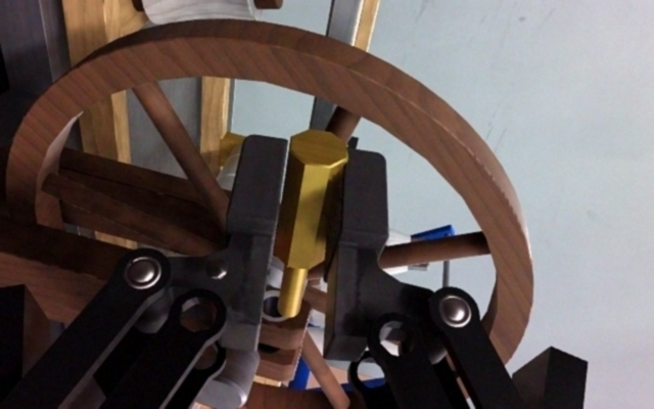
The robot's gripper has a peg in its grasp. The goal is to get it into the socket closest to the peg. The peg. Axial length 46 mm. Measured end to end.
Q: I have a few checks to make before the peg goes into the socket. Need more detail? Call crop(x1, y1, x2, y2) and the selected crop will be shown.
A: crop(210, 190, 410, 390)
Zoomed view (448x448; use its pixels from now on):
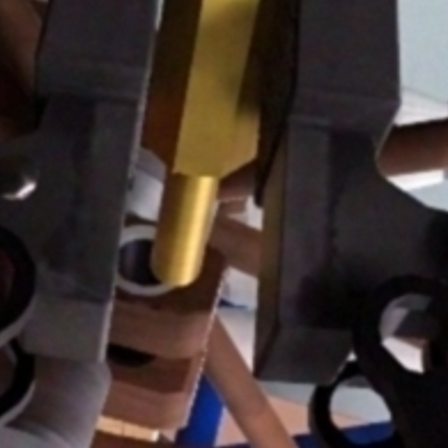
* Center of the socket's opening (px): (145, 260)
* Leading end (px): (174, 270)
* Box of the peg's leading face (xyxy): [149, 250, 199, 291]
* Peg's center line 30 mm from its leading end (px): (215, 54)
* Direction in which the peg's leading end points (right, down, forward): [-0.16, 0.73, 0.67]
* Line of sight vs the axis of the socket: 39°
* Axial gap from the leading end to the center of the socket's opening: 3.2 mm
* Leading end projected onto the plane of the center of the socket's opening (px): (171, 289)
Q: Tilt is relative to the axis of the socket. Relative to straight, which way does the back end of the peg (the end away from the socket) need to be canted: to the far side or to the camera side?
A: Far side
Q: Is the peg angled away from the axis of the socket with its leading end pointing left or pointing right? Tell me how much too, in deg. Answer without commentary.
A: Left, 1°
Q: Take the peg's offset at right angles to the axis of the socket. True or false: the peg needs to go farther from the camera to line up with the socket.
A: True
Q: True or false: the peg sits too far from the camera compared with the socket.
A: False
